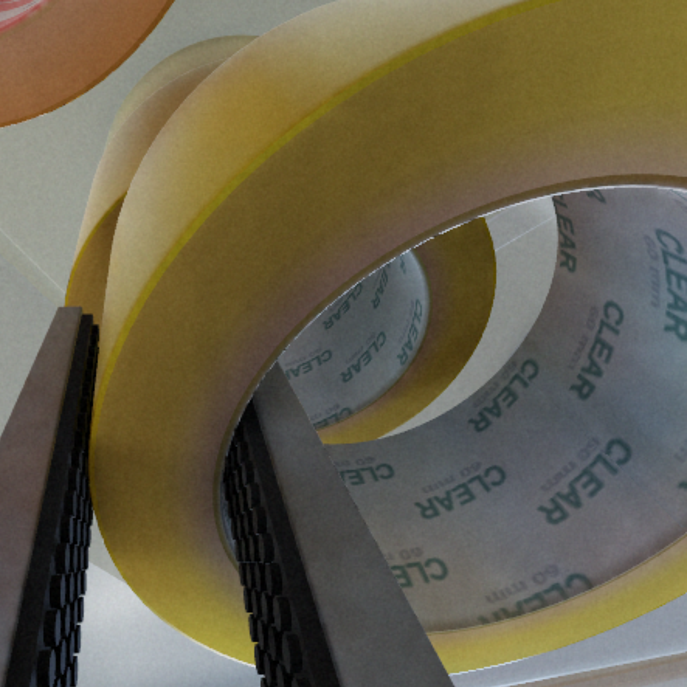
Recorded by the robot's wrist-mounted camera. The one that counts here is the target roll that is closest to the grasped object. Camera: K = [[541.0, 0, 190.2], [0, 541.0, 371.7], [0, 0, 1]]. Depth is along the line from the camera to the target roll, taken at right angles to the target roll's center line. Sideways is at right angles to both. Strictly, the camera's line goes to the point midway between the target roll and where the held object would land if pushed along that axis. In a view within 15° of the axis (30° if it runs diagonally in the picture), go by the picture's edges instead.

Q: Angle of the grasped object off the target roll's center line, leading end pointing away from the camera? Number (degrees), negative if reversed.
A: 7
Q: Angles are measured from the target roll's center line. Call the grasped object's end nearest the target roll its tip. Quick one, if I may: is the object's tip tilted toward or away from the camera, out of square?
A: Away
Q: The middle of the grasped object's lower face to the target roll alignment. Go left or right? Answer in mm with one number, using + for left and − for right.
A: 24.6
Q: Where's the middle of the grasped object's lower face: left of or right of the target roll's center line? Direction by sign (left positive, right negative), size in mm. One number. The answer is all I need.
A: -24.6
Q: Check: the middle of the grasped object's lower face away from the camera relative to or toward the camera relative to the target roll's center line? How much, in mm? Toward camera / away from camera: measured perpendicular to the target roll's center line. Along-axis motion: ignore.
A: toward, 14.6 mm
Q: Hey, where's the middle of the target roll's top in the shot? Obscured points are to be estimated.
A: [276, 341]
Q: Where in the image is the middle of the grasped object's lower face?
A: [363, 295]
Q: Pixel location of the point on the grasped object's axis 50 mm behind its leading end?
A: [466, 428]
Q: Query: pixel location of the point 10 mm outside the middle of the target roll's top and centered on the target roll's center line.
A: [281, 365]
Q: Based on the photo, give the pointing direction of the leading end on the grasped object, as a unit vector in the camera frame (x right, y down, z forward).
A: [-0.08, -0.56, 0.83]
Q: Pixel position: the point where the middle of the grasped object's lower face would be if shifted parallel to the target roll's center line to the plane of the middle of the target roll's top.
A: [351, 271]
